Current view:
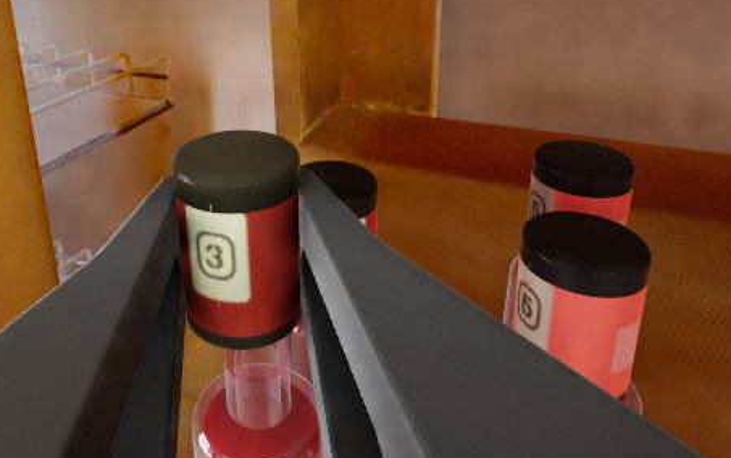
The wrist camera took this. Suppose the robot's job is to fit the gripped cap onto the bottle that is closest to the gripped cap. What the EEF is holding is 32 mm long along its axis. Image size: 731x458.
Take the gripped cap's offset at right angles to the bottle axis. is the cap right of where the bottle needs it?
no
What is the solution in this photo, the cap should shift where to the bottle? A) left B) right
B
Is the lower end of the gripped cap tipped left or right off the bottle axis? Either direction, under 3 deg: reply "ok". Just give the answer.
ok
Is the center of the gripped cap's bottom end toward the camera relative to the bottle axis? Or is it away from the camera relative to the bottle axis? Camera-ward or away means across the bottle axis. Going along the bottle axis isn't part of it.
toward
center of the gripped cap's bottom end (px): (244, 307)
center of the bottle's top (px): (256, 356)
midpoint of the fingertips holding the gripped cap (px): (238, 198)
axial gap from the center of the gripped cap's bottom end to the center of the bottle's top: 13.8 mm
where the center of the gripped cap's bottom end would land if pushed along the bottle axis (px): (247, 367)
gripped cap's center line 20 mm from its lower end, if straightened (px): (238, 213)
